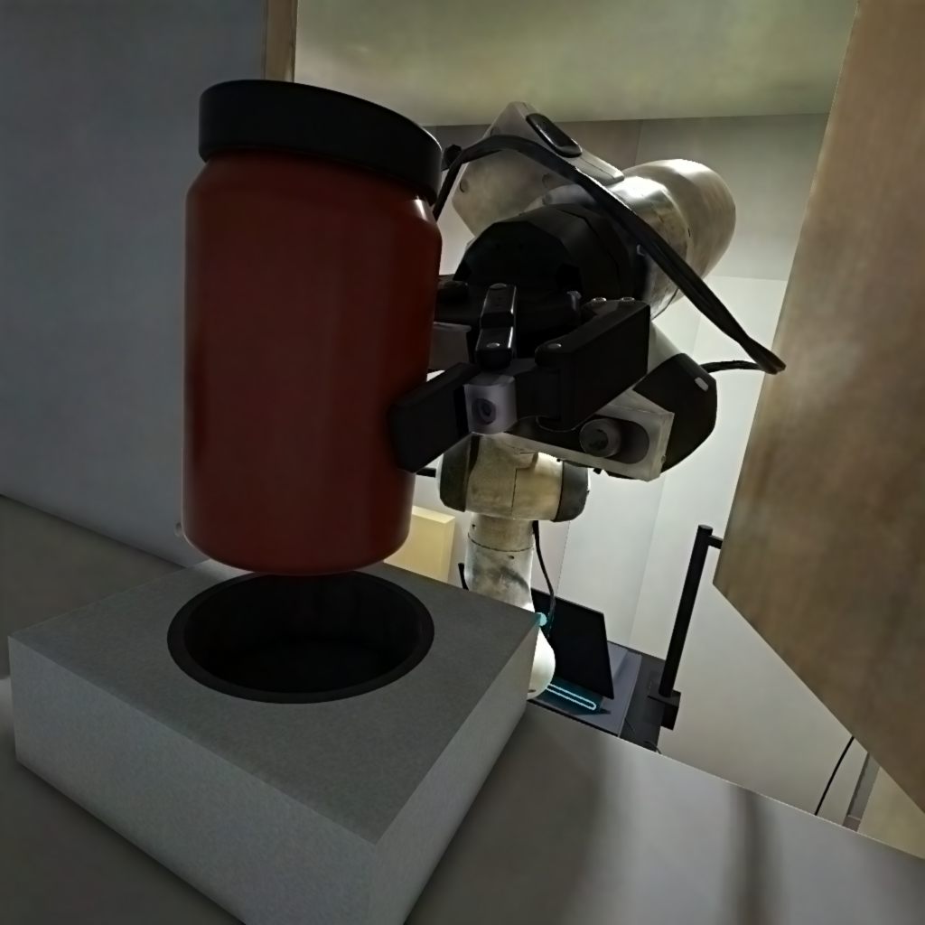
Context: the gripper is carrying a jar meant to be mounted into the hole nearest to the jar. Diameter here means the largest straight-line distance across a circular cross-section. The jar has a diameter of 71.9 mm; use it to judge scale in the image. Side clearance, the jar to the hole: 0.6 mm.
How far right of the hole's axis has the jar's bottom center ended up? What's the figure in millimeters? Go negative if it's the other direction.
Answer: -4.5

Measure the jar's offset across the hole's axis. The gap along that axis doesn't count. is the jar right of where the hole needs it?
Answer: no

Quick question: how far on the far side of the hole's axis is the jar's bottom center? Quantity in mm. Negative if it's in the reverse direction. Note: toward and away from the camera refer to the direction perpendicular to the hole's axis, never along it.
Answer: 13.6

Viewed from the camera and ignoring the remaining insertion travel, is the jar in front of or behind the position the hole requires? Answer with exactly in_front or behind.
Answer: behind

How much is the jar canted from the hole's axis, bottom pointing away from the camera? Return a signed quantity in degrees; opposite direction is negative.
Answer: 0.3

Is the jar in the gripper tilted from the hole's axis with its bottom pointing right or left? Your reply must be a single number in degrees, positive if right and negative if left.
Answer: -0.1

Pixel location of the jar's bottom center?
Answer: (301, 532)

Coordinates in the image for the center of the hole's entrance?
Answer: (309, 620)

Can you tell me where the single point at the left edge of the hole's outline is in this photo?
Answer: (186, 621)

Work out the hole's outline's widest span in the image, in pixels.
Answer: 238

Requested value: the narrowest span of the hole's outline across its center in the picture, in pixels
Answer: 121

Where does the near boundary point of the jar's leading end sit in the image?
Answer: (296, 579)

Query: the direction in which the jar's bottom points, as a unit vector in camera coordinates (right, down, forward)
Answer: [-0.13, 0.96, 0.23]

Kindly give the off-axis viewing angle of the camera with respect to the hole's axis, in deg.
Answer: 59.9

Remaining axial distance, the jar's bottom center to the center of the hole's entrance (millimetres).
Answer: 24.9 mm

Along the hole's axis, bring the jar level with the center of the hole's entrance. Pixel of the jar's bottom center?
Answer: (297, 599)

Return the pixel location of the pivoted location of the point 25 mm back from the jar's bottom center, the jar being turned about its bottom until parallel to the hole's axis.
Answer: (306, 460)
